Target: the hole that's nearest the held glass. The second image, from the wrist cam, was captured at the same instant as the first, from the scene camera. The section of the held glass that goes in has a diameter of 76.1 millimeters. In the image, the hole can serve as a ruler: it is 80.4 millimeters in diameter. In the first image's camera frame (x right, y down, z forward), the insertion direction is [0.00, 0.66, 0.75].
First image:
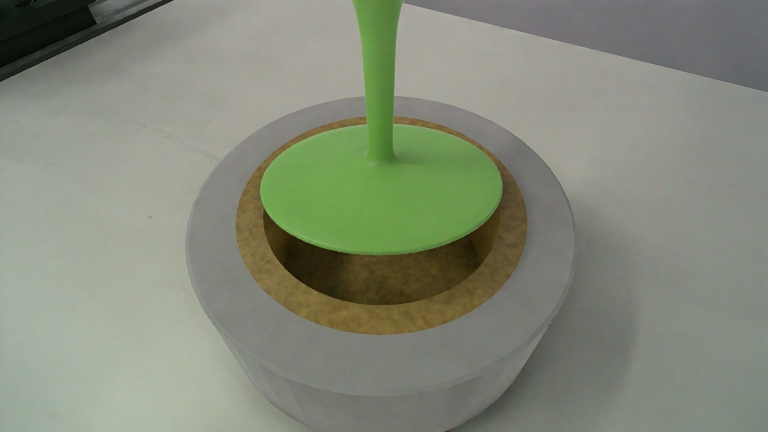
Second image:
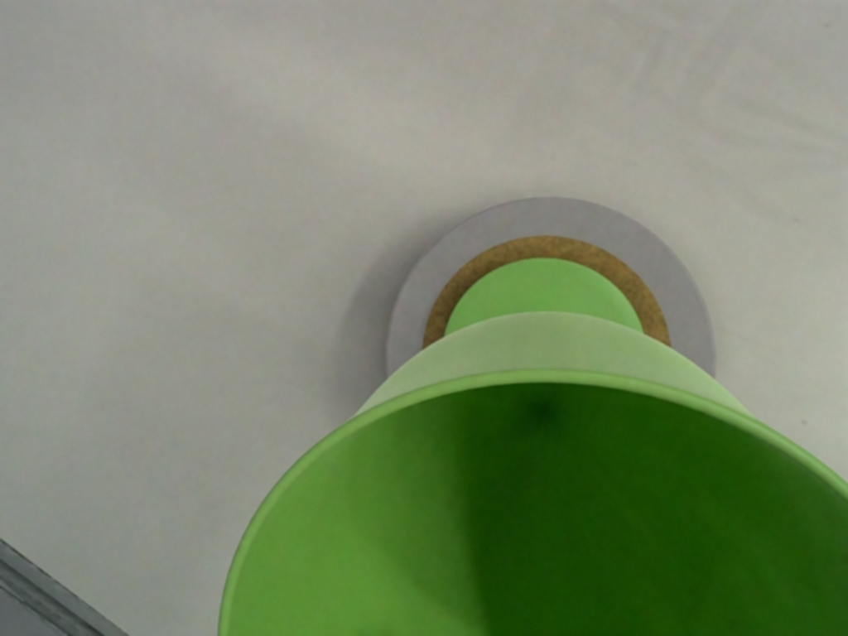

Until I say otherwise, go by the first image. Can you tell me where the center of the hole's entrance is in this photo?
(381, 201)

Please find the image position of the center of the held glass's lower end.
(381, 178)

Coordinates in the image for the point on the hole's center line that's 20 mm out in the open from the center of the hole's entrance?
(381, 157)

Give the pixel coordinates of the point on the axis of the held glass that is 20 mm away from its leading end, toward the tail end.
(380, 120)

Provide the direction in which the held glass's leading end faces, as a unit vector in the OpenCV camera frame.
[0.01, 0.80, 0.60]

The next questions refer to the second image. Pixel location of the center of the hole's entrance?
(541, 357)

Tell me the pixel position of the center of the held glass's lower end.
(541, 357)

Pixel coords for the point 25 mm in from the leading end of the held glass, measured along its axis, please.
(541, 375)

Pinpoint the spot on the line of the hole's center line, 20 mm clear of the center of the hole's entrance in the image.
(540, 359)

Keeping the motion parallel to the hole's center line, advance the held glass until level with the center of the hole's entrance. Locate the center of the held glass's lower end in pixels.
(541, 356)

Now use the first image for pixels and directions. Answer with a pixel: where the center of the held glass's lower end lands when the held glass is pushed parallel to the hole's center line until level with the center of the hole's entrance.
(381, 202)

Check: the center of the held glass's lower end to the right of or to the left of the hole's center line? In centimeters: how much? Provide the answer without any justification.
0.00 cm

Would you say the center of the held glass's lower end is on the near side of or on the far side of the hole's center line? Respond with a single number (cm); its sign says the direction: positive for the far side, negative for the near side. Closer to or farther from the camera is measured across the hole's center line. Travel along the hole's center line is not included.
-0.05

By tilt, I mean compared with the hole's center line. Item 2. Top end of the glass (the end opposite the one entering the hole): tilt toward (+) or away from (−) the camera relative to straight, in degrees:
-12°

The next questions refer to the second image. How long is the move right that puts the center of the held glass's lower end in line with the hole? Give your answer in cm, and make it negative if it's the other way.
0.00

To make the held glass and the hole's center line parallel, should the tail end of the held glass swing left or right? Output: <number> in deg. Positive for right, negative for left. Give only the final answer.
-1
